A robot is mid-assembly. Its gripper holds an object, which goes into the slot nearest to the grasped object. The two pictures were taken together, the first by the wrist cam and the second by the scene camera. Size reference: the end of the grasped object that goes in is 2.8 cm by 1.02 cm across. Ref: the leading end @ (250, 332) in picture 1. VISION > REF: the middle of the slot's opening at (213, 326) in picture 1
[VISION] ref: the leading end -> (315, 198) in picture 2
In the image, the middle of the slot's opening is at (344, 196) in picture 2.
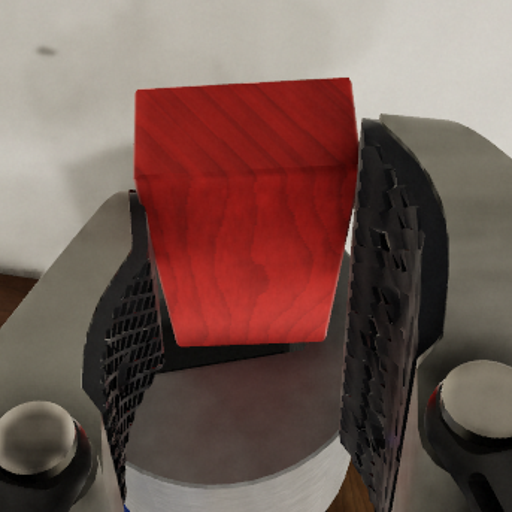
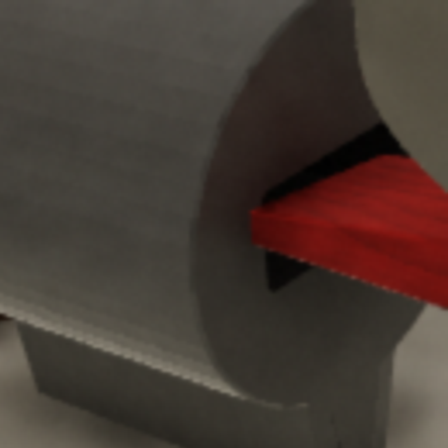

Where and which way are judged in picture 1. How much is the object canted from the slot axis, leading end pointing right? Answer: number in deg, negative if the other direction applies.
0
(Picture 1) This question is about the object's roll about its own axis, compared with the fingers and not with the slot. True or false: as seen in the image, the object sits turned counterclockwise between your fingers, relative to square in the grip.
True
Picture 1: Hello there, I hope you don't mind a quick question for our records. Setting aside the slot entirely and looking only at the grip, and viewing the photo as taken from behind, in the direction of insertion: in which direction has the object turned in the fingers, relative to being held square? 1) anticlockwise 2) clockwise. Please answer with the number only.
1
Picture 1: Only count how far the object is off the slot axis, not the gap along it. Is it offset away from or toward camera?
Toward
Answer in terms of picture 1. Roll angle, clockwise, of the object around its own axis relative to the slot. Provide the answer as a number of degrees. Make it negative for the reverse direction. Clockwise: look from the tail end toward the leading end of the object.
8
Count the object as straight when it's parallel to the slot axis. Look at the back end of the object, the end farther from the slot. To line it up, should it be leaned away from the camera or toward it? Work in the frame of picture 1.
Away
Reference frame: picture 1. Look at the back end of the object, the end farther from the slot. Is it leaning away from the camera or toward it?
Toward it
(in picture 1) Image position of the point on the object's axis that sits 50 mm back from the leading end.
(246, 198)
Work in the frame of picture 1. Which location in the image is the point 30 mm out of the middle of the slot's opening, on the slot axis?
(204, 250)
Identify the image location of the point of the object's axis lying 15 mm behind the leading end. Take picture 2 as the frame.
(408, 219)
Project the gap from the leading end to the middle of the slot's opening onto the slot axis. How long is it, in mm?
0.6 mm
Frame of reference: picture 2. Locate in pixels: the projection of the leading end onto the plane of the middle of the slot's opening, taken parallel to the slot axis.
(312, 197)
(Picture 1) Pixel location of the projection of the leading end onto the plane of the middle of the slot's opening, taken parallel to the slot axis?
(250, 334)
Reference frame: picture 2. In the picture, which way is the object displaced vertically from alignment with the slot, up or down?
Down
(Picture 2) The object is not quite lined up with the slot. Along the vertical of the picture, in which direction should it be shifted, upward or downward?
Upward
